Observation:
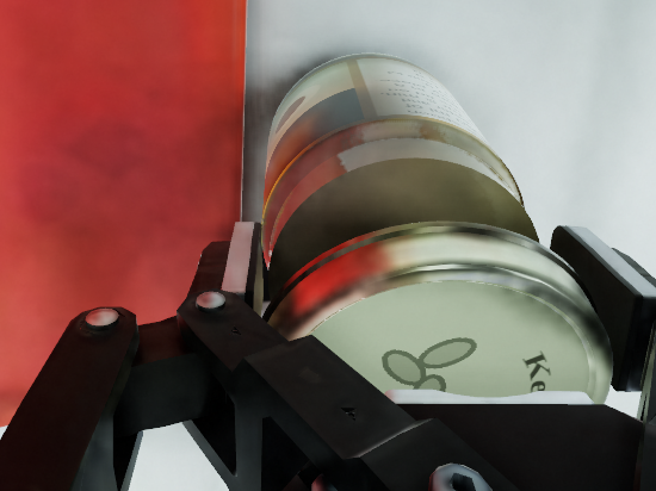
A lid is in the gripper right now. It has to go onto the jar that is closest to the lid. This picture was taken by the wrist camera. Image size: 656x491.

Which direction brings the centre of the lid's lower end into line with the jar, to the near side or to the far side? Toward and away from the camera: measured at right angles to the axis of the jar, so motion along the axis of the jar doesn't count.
Near side
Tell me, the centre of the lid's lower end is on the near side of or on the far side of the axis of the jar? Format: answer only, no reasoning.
Far side
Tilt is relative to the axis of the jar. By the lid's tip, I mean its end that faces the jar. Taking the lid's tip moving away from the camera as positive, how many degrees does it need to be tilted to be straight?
6°
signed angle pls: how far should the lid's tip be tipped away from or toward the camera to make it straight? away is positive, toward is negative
+6°
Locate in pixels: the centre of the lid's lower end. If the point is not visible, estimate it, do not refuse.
x=422, y=357
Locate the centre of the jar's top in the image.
x=404, y=281
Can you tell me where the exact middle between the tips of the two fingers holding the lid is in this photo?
x=399, y=245
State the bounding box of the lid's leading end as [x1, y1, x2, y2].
[254, 220, 595, 461]
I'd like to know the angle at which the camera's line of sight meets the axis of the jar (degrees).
37
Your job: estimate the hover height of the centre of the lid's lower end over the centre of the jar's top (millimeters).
19.5
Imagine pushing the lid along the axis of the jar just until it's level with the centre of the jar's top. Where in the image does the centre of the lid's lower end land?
x=407, y=302
